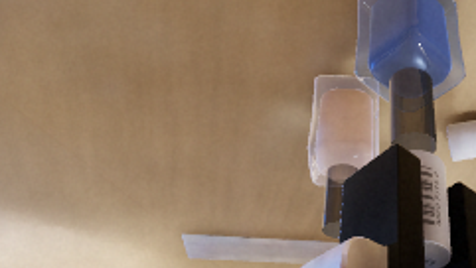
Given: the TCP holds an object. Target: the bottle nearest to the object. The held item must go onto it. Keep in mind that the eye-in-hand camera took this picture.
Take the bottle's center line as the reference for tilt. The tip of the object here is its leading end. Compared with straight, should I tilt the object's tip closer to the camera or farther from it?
Closer to the camera.
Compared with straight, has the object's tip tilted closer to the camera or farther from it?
Farther from the camera.
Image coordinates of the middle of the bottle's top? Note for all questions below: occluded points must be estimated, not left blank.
[413, 147]
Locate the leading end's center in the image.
[413, 170]
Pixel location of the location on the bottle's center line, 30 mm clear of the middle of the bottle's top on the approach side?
[417, 243]
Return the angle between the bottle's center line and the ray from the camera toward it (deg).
52
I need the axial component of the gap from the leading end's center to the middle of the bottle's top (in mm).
7.8
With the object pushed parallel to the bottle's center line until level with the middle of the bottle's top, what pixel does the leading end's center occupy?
[412, 147]
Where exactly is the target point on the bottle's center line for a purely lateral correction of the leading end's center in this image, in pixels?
[414, 170]
